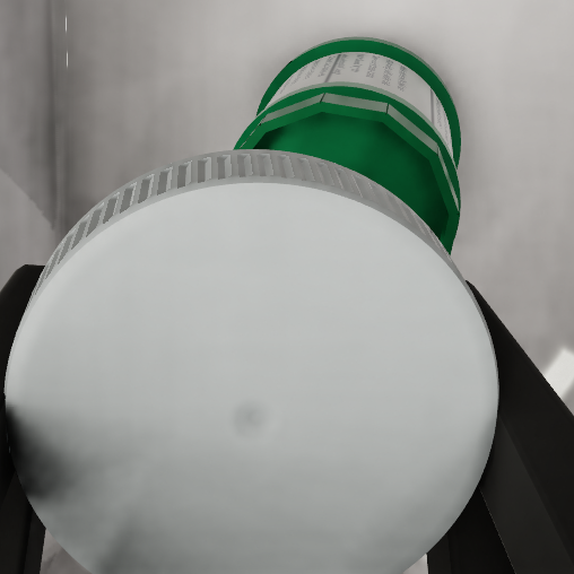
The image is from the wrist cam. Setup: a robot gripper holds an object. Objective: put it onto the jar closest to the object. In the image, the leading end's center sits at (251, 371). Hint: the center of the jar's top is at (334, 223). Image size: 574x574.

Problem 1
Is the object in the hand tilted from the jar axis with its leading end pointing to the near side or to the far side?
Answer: Far side
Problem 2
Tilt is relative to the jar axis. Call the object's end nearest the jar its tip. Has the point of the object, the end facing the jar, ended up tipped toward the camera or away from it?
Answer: Away from it
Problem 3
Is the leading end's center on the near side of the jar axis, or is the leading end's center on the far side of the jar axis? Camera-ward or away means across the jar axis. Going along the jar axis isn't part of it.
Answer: Near side
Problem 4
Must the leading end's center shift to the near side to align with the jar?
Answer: No
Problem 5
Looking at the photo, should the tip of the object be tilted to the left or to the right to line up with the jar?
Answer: To the right.
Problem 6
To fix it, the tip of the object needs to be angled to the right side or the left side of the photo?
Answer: It needs to be angled to the right side.
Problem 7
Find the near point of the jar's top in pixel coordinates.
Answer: (371, 106)
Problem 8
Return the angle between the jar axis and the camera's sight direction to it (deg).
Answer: 19
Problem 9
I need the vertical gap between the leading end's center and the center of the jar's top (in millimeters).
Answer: 54.4
